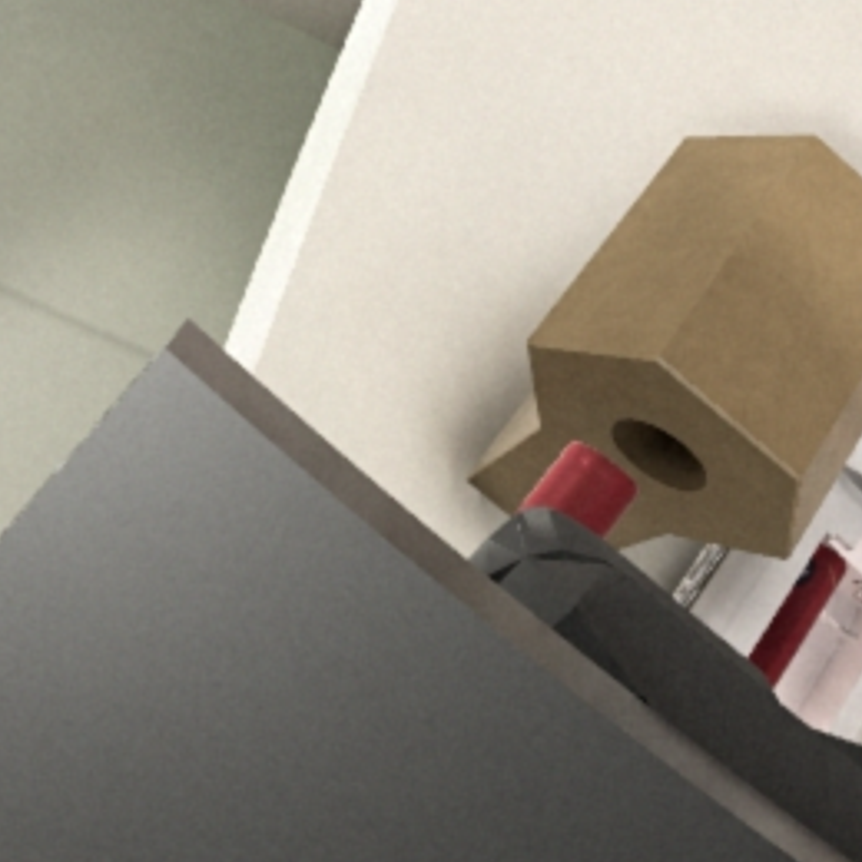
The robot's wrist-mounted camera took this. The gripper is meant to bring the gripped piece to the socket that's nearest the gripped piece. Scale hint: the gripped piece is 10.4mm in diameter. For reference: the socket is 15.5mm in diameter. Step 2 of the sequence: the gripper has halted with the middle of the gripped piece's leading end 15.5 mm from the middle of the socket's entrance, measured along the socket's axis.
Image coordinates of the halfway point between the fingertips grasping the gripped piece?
(460, 656)
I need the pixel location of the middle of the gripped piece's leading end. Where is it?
(608, 463)
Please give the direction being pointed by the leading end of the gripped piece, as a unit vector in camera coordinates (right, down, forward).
[0.60, -0.74, 0.30]
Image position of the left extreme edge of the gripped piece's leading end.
(573, 437)
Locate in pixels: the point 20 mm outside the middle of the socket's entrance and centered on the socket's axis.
(580, 568)
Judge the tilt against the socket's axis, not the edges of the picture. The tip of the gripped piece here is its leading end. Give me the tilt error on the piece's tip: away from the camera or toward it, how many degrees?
Toward the camera, 13°
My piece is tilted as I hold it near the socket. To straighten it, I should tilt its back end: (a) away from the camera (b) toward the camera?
b
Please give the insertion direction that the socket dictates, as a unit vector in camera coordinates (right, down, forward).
[0.53, -0.67, 0.52]
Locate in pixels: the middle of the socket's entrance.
(658, 455)
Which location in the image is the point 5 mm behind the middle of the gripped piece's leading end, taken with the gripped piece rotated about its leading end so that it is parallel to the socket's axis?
(585, 495)
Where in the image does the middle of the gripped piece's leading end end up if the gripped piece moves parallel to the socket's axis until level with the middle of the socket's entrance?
(674, 369)
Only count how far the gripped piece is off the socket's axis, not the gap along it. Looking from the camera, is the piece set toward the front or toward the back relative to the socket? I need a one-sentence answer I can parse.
It is set toward the front.
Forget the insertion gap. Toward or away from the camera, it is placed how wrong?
Too much toward the camera
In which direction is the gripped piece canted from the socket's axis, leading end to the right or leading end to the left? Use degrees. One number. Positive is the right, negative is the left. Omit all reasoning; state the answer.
+2
